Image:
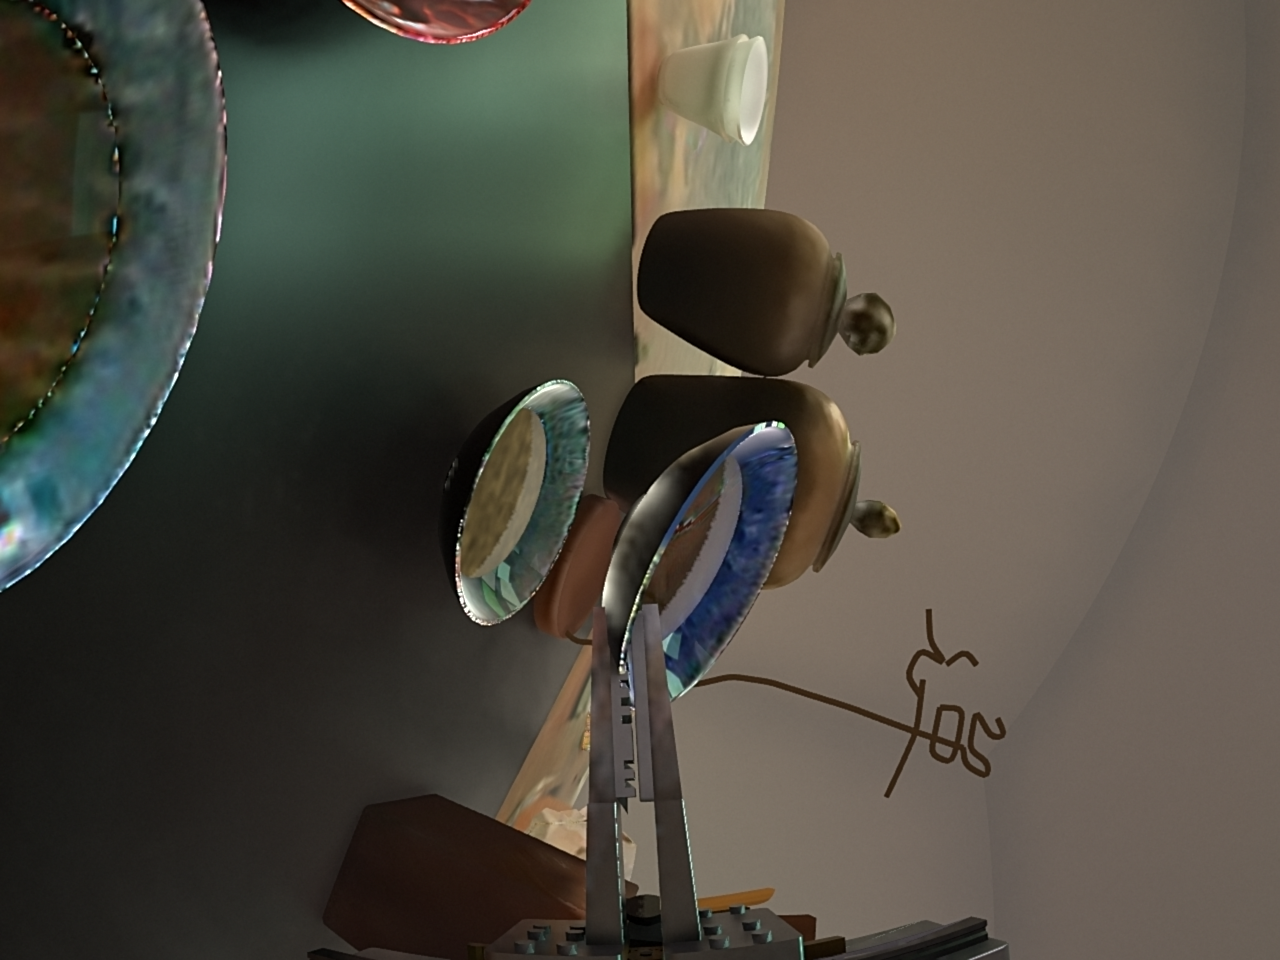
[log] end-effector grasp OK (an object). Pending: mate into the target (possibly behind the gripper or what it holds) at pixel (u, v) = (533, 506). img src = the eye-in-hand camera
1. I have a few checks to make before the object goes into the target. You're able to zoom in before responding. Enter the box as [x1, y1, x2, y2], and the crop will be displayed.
[300, 180, 870, 750]
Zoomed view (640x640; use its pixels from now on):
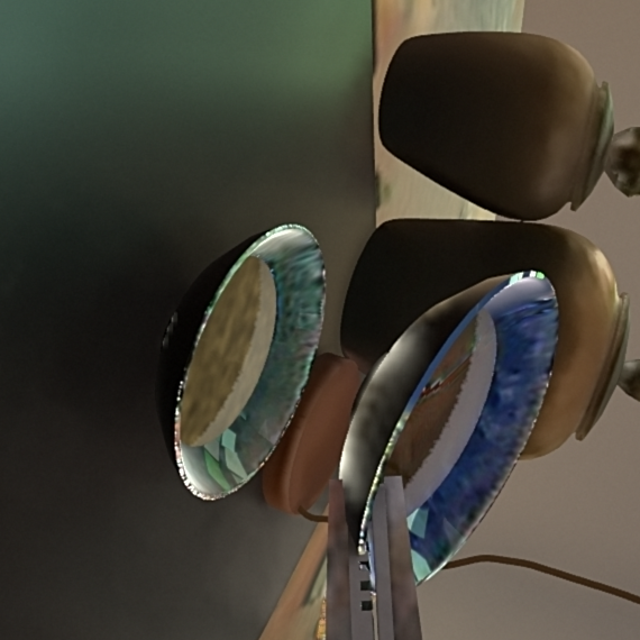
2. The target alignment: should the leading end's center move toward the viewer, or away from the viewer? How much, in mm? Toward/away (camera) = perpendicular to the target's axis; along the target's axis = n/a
14.8 mm away
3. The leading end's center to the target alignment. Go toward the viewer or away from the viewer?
away
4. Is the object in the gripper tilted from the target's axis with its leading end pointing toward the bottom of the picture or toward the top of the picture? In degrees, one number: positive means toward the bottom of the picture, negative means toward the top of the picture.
-7
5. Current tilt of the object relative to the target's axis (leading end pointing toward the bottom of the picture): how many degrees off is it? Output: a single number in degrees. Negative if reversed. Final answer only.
-7
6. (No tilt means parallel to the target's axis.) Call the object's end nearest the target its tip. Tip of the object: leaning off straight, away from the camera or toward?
Away
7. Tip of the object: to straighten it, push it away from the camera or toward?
Toward
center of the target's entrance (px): [262, 366]
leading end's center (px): [386, 397]
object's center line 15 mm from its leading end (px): [434, 422]
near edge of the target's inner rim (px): [198, 344]
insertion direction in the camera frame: [-0.92, -0.30, 0.24]
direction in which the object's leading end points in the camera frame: [-0.78, -0.36, 0.50]
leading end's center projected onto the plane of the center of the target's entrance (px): [246, 347]
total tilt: 17°
